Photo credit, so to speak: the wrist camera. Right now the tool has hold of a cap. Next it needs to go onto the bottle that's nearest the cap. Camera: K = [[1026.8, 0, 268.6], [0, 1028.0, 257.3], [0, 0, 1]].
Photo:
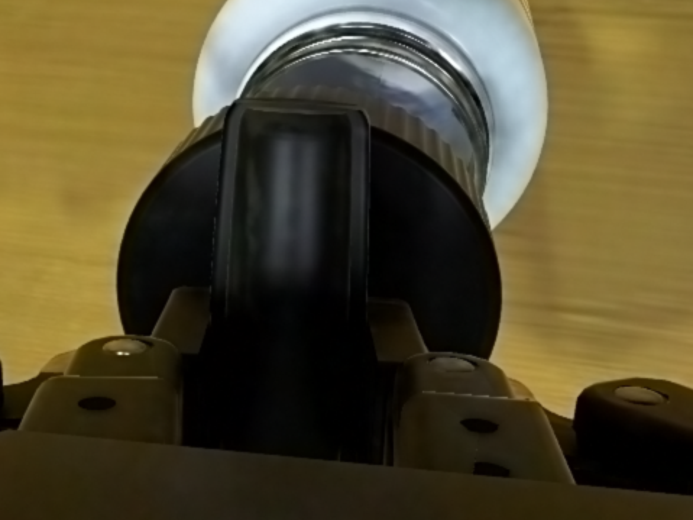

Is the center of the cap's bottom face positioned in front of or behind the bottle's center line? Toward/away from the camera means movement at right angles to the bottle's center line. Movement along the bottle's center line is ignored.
behind
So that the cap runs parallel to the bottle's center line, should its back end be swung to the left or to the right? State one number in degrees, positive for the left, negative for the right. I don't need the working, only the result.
+2
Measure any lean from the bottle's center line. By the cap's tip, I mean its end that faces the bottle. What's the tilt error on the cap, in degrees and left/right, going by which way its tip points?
2° left
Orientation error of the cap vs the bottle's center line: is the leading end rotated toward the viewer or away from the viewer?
away
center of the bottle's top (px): (350, 174)
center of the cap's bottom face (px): (314, 255)
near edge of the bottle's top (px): (388, 50)
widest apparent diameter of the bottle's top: 261 px
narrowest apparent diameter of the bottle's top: 240 px
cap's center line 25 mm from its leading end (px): (303, 310)
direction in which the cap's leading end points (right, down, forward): [0.11, -0.38, 0.92]
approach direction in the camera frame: [0.18, -0.45, 0.88]
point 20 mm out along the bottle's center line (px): (340, 210)
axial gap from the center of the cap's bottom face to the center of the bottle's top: 36.4 mm
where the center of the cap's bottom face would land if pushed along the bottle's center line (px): (336, 183)
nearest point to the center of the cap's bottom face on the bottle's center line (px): (330, 245)
